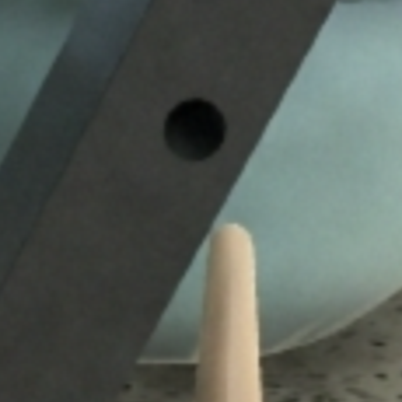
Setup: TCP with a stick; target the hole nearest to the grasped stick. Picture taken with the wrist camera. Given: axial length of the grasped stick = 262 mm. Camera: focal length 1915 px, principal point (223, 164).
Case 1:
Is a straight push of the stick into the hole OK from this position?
Not yet. Tilt the stick's tail end 8° right and 3° away from the camera, pivoting on its leading end. Shift the stick 1 mm towards the camera. Then push it straight in.

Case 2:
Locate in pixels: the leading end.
(231, 237)

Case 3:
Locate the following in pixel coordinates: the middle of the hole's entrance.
(194, 130)

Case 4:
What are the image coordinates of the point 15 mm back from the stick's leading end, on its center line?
(229, 309)

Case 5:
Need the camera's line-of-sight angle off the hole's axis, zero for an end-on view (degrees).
20

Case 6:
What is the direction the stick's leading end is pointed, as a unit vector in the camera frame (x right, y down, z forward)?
[0.01, -0.33, 0.94]

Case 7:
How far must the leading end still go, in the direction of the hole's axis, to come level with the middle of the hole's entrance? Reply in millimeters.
24 mm

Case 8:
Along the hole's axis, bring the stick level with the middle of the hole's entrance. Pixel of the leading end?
(195, 145)

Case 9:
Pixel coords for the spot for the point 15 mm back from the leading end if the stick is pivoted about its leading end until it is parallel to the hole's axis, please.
(259, 309)
